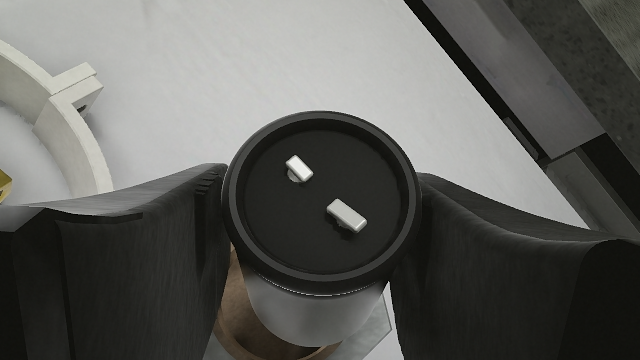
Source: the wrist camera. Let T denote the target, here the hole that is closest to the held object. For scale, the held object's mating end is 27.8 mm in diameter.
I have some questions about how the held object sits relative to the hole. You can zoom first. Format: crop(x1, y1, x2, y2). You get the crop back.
crop(120, 10, 470, 360)
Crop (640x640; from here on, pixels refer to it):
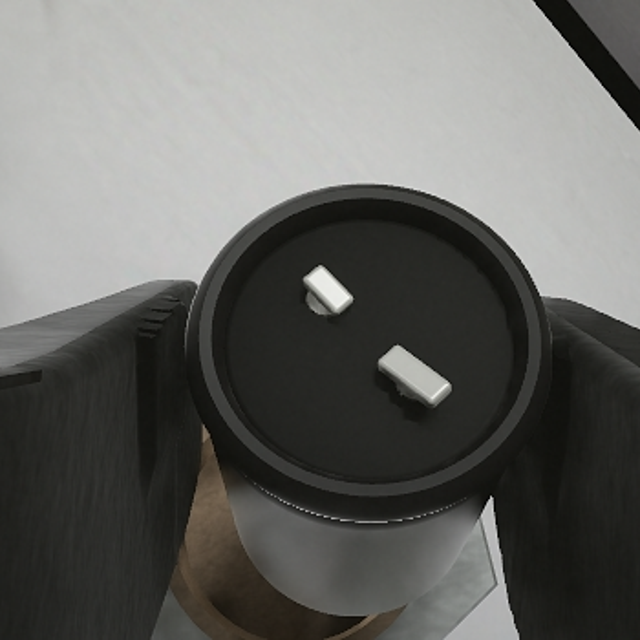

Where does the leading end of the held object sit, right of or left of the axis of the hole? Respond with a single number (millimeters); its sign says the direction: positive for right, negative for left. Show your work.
Leading end at (353, 497), hole at (295, 519)
Gap along the axis ≈ 9.8 mm
Pushed straight in, it lands at (350, 503)
Its miss has a component of 54.8 px right
Scale that way ≈ 7.9 px/mm
Offset = 54.8 / 7.9 = 6.9 mm
Final answer: +6.9

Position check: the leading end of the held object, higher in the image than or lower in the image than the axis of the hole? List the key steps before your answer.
Leading end at (353, 497), hole at (295, 519)
Gap along the axis ≈ 9.8 mm
Pushed straight in, it lands at (350, 503)
Its miss has a component of 16.0 px up in the image
Scale that way ≈ 8.04 px/mm
Offset = 16.0 / 8.04 = 2.0 mm
Final answer: higher

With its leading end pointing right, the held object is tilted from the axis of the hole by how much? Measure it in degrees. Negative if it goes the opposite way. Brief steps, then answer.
Leading end at (353, 497)
30 mm back along its center line: (363, 400)
If it were straight, that would be at (362, 468)
The difference has a component of 0.8 px right
At about 11.27 px/mm, that's 0.8 / 11.27 = 0.1 mm
Its tail end leans asin(0.1 / 30) = 0° that way
Final answer: 0

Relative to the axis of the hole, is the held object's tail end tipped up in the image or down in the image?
up

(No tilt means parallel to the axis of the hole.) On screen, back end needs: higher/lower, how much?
Lower, 12°
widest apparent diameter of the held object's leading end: 235 px
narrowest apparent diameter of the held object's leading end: 228 px
